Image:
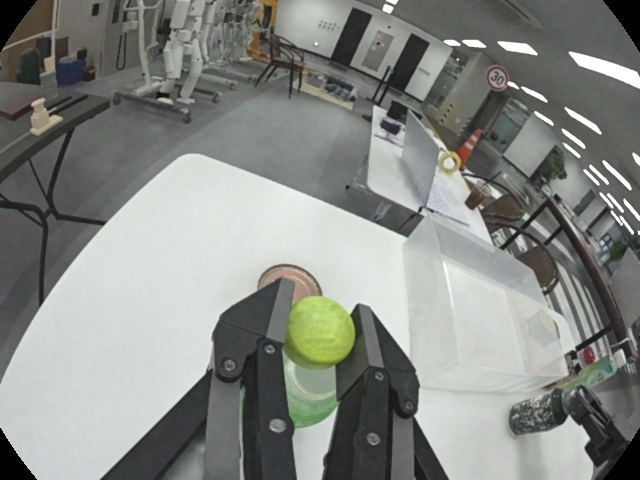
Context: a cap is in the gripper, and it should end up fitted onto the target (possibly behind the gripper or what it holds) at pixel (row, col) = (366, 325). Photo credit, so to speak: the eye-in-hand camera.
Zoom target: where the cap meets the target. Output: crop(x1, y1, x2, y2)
crop(230, 290, 380, 440)
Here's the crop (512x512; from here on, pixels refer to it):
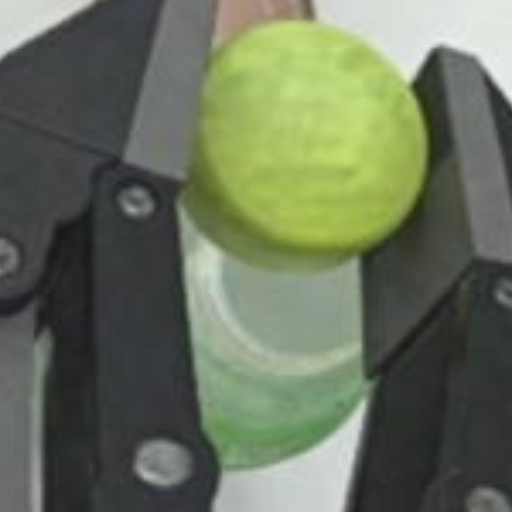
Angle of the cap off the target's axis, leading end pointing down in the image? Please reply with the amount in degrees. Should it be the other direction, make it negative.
-2
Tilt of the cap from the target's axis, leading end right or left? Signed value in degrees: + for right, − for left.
1
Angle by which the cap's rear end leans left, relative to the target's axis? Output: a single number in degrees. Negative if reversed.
1
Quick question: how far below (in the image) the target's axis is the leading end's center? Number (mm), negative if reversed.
-7.8
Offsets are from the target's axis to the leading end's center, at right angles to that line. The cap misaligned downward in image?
No
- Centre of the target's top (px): (326, 259)
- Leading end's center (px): (285, 158)
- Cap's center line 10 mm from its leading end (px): (311, 132)
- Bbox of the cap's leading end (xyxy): [165, 50, 397, 275]
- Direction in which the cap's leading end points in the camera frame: [-0.33, 0.62, 0.71]
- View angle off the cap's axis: 26°
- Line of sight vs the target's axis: 26°
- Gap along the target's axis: 18.0 mm
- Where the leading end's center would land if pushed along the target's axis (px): (245, 200)
